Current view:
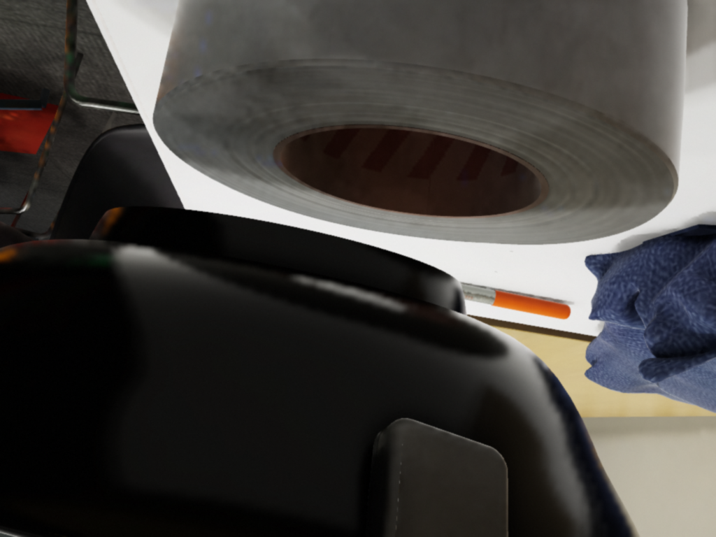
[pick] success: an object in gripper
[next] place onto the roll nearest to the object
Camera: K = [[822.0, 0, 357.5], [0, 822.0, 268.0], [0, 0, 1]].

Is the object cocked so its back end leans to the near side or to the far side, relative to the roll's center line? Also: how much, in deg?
Far side, 2°

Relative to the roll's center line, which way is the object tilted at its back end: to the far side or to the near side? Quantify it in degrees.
Far side, 2°

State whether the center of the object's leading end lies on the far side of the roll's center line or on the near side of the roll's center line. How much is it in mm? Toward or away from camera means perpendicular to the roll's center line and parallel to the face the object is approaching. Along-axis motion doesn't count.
Near side, 11 mm

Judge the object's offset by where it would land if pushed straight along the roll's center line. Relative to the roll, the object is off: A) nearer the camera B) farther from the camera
A

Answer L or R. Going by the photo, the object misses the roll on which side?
L

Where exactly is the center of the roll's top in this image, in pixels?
(407, 179)

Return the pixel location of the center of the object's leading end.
(285, 256)

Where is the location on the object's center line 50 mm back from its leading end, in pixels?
(246, 442)

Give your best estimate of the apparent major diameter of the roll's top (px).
525 px

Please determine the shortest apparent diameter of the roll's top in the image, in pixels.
164 px

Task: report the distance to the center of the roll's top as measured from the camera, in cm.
24.0 cm

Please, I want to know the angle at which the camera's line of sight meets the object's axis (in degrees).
82°

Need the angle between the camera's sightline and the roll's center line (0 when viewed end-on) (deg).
73°

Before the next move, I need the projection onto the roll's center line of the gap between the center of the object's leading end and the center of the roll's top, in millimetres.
30 mm

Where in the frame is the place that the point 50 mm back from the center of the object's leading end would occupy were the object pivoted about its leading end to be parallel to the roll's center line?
(251, 444)

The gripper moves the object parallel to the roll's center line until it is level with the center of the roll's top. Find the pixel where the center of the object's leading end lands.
(304, 149)

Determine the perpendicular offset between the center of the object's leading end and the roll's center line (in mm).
32 mm
